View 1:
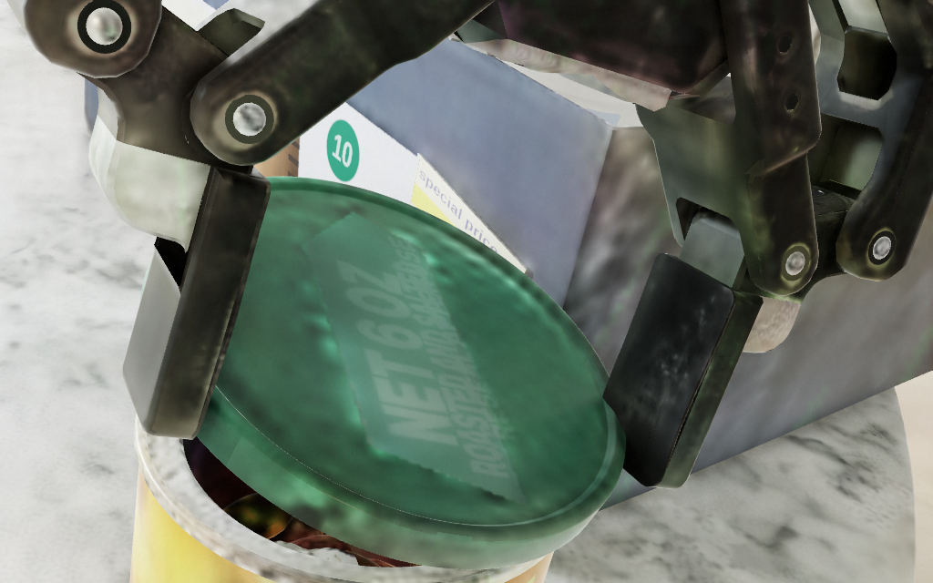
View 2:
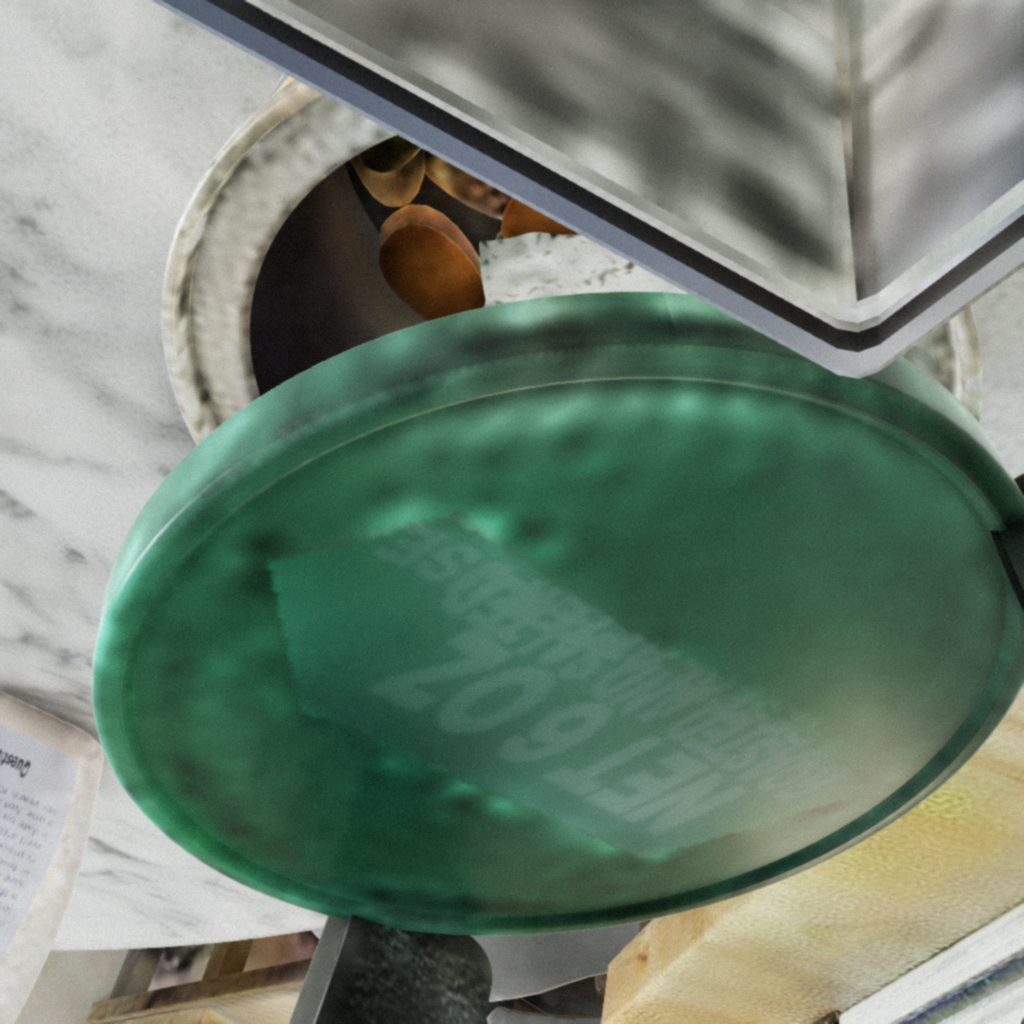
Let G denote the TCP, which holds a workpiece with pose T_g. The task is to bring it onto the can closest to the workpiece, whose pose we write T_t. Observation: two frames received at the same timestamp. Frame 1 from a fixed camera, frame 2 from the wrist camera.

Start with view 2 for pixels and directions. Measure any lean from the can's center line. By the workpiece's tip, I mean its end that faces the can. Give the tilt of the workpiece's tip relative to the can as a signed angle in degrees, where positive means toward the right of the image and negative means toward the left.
-15°
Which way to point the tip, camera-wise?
Toward the camera.
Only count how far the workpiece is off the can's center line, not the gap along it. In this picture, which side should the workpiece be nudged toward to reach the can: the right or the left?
It should be nudged toward the left.
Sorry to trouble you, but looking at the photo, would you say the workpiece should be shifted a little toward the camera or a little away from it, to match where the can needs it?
toward
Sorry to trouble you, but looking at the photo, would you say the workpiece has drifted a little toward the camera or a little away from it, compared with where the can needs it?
away
